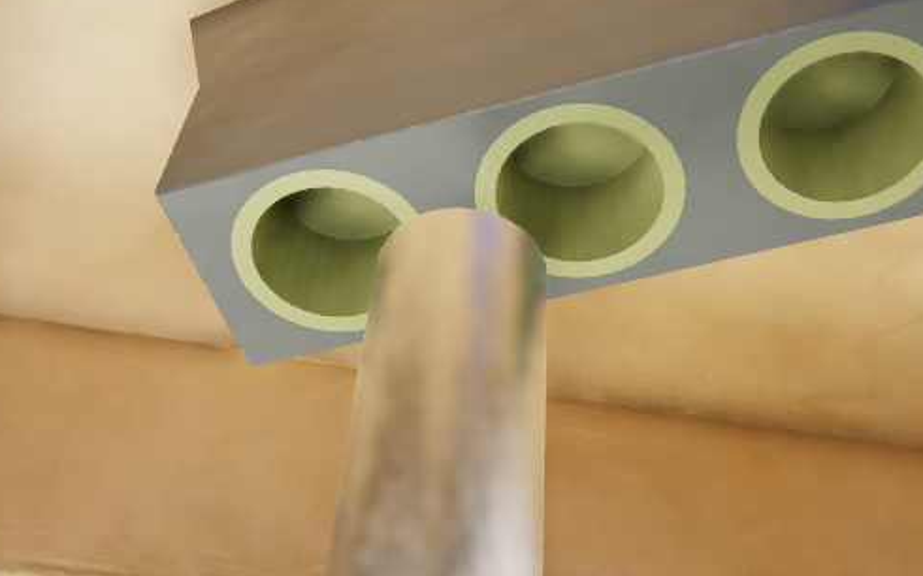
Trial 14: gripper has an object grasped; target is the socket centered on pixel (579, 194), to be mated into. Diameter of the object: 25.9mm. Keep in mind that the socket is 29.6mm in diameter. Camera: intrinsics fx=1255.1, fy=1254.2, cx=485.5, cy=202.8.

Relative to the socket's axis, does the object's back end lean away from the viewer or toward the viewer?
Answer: Away
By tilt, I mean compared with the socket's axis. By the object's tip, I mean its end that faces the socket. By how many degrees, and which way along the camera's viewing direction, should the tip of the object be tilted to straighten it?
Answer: 6° away from the camera
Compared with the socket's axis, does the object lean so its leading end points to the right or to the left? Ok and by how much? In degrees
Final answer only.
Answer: Right, 1°
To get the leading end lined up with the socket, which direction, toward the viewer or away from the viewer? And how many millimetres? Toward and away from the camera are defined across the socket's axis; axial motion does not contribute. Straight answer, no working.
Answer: Away, 7.9 mm
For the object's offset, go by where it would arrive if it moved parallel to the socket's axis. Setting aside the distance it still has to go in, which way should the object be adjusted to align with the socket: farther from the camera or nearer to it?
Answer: Farther
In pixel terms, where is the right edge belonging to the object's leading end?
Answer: [546, 267]
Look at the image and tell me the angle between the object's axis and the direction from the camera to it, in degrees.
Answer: 44°
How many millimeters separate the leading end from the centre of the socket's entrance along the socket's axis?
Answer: 30.7 mm
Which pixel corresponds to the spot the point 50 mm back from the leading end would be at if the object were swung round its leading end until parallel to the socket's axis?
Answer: [446, 521]
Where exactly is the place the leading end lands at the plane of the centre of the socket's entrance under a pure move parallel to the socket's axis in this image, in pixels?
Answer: [469, 157]
